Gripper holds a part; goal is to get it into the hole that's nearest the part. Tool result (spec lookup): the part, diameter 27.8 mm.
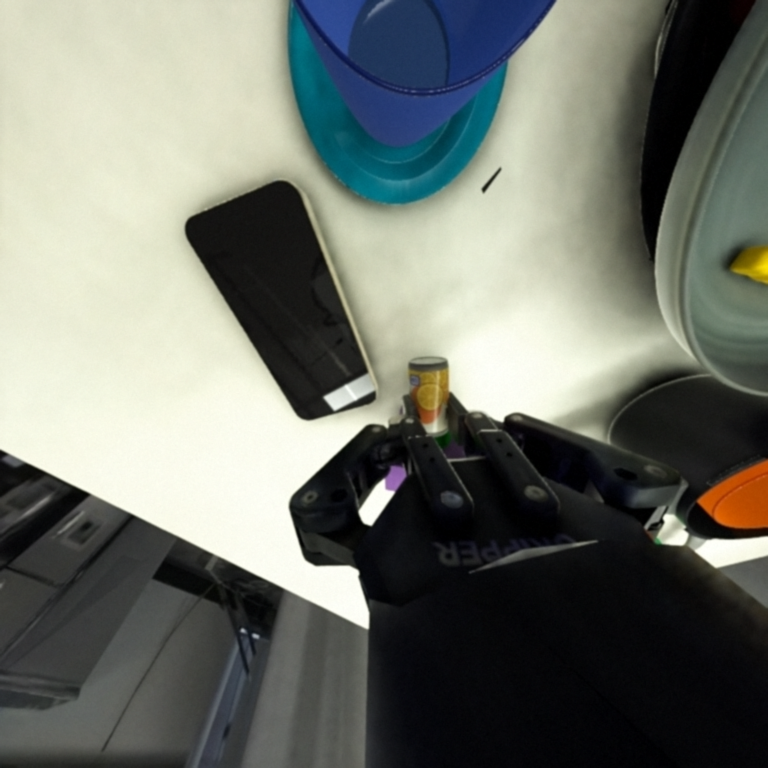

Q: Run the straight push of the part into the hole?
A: No. Tilt the part's tail end 4° to the right and 12° toward the viewer, pivoting on its leading end. Then slide it straight in.
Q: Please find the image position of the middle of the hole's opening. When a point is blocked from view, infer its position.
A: (428, 435)
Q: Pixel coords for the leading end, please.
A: (429, 428)
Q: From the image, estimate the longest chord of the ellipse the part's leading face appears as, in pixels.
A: 37 px
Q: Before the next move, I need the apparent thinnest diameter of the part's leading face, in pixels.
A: 17 px
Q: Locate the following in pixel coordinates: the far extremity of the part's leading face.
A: (430, 420)
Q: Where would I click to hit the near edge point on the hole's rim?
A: (427, 448)
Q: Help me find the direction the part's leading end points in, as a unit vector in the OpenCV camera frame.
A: [0.07, 0.96, 0.28]
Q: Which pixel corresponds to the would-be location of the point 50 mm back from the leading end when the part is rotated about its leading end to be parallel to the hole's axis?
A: (433, 366)
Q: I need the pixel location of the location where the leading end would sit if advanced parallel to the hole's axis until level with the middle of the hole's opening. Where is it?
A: (428, 435)
